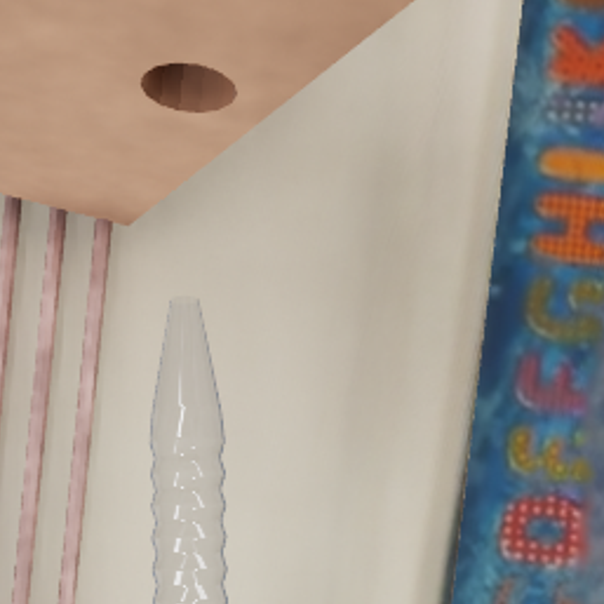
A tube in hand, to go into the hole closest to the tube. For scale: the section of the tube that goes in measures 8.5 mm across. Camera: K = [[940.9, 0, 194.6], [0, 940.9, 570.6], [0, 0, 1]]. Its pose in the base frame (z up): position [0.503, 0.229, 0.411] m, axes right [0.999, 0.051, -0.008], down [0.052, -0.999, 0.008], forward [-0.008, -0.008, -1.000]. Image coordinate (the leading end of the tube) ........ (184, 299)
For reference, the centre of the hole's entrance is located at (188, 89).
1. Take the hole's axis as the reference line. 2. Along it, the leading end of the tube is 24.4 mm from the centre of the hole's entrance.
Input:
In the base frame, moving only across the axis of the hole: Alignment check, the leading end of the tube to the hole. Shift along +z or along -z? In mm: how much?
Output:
4.0 mm +z
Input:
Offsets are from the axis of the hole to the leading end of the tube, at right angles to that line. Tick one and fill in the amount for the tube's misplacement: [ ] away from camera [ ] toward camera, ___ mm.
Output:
Away from camera, 3.9 mm
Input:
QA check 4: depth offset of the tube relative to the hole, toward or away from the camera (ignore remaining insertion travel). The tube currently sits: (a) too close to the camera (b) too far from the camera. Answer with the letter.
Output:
b
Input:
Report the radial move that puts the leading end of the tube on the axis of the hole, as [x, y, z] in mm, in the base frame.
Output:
[-1.8, 0.1, 4.0]
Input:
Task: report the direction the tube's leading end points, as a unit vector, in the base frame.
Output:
[-0.07, 1.00, -0.01]
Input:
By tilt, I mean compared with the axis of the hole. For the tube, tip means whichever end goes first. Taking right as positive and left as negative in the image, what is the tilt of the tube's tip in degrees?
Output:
-7°
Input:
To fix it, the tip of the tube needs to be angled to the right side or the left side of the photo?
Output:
It needs to be angled to the right side.
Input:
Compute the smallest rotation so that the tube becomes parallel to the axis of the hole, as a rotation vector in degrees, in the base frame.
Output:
[1, 0, -7]
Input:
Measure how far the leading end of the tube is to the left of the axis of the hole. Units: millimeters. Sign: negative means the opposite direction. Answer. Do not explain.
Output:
-2.0
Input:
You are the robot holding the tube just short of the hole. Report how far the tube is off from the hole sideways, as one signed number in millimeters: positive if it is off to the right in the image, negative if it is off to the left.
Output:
+2.0 mm
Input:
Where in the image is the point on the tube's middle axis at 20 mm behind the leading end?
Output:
(187, 458)
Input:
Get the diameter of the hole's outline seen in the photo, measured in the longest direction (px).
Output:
96
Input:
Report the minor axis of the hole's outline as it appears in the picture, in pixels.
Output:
48
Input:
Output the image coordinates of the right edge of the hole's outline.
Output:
(237, 94)
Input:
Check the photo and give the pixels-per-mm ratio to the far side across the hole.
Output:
4.1
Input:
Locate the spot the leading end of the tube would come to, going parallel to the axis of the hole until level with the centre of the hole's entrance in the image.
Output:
(203, 106)
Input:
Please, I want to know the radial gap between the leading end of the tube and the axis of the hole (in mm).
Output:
4.4
